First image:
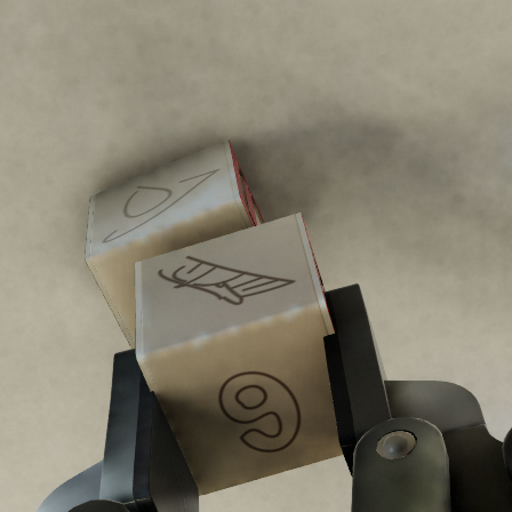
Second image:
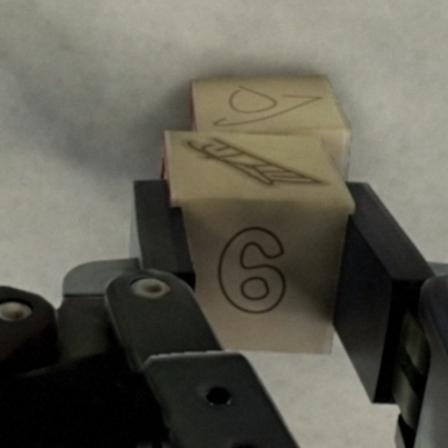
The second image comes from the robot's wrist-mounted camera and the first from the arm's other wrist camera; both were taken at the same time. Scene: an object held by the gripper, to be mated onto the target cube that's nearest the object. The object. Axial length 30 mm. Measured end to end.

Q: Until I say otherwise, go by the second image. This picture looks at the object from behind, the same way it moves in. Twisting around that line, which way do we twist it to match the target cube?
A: Counterclockwise.

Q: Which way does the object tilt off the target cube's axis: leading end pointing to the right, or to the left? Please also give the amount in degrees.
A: Left, 1.8 degrees

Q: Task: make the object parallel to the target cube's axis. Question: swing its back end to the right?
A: No

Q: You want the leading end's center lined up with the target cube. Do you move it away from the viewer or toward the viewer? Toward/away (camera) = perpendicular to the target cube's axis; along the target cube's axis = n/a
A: Away

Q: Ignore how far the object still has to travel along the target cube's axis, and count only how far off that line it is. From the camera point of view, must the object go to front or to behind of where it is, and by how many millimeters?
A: To behind, 4 mm

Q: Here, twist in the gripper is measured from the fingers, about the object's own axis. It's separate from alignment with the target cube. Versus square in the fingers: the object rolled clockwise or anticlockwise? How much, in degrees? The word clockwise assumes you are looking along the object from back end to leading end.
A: Clockwise, 0.7 degrees
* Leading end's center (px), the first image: (242, 306)
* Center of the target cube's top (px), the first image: (194, 297)
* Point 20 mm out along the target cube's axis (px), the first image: (199, 352)
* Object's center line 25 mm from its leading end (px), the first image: (255, 387)
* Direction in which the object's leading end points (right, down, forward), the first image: [-0.10, -0.54, 0.83]
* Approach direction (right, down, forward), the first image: [-0.10, -0.49, 0.87]
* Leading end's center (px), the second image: (234, 202)
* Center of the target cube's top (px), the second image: (270, 198)
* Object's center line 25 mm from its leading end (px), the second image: (249, 265)
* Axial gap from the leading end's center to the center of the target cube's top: 6 mm
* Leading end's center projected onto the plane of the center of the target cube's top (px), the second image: (231, 188)
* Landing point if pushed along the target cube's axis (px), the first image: (239, 291)
